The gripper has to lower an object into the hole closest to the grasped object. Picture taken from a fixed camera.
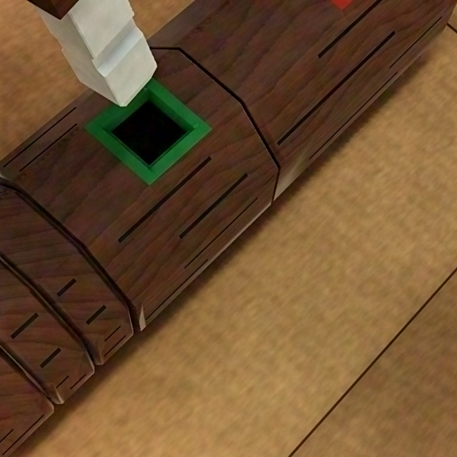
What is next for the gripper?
Swing the object's rear end 14° right and 4° to the near side, pivoting on its lower end. Turn it 5° clockwise, as seen from its rear end. Shift the object 4.4 mm right. Then guide it straight in.

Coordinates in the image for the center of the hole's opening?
[148, 128]

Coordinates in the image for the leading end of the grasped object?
[123, 83]

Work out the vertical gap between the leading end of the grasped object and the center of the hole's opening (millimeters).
18.3

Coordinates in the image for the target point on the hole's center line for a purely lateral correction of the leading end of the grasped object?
[144, 84]
